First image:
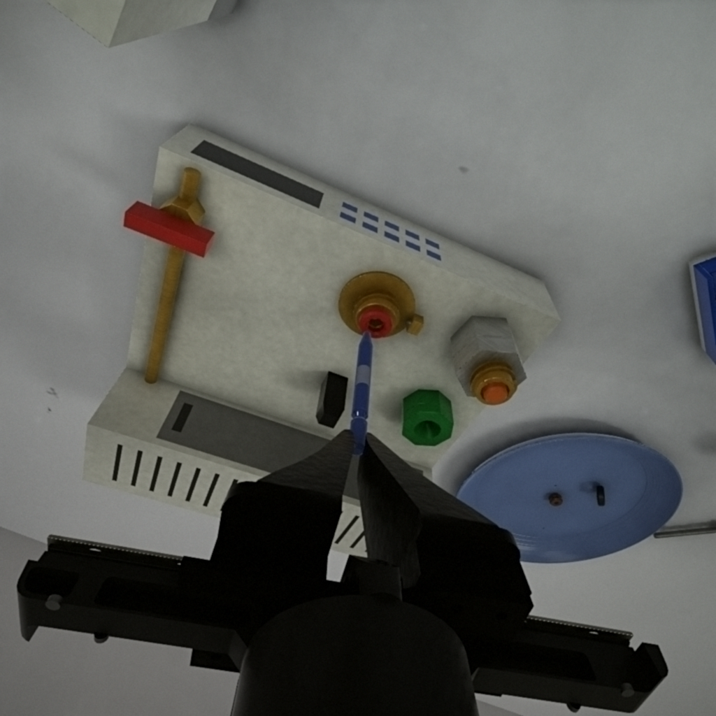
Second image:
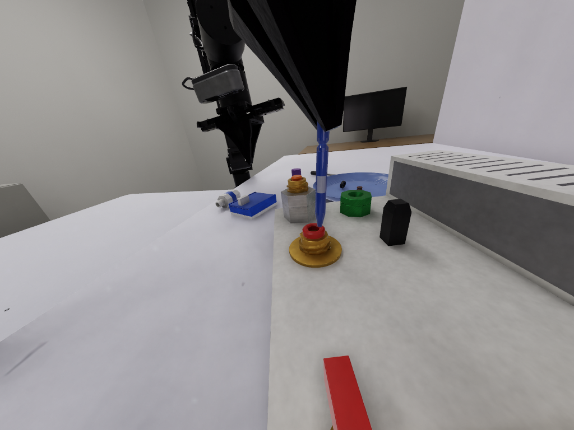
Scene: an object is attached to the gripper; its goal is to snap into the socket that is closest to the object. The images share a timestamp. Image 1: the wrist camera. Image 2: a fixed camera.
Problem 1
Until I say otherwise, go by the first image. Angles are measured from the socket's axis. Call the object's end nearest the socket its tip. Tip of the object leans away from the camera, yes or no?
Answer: No

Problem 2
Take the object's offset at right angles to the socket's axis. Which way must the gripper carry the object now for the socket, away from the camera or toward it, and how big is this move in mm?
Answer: Toward the camera, 3.2 mm.

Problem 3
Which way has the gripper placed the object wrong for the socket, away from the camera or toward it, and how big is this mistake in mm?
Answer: Away from the camera, 3.2 mm.

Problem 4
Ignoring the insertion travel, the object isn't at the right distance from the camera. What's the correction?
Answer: Bring it closer to the camera.

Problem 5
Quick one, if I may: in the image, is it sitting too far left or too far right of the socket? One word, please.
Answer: left

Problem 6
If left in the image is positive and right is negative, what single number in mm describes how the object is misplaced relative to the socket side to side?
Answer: +4.3 mm
